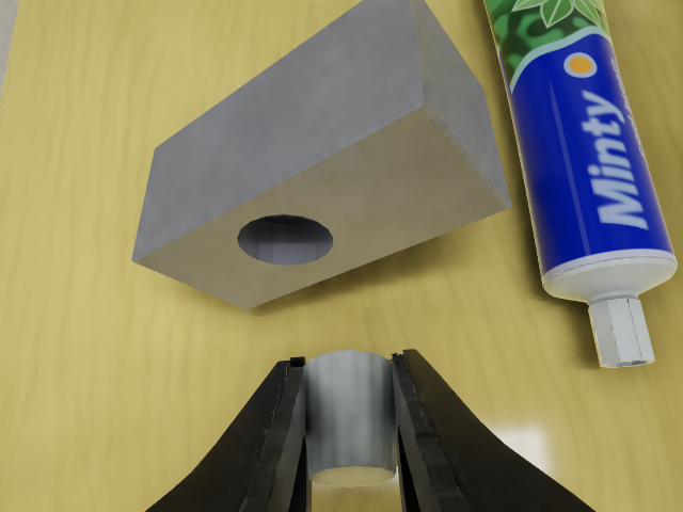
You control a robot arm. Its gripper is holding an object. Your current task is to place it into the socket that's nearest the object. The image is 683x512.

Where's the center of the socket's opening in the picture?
x=285, y=242
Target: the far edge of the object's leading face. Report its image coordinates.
x=345, y=387
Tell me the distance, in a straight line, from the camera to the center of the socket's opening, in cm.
11.1 cm
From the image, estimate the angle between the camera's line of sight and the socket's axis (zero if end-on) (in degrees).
58.2 degrees
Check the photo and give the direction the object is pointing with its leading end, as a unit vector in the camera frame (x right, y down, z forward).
[-0.03, -0.80, 0.60]
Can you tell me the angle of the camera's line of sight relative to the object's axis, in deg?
65.9 degrees
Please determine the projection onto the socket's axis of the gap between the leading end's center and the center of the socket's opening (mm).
29 mm
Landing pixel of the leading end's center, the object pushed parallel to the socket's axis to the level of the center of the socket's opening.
x=343, y=238
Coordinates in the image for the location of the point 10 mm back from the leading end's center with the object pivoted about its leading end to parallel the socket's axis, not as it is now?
x=349, y=423
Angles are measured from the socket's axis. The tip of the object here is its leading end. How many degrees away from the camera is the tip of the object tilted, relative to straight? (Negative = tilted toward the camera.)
6.4°
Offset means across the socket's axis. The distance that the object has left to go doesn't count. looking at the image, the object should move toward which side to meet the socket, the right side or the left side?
the left side
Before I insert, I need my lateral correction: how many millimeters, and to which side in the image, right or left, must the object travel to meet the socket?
12 mm, left
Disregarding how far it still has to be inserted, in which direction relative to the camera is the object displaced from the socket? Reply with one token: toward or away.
toward
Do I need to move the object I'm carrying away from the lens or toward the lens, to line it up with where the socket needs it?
I need to move it away from the lens.
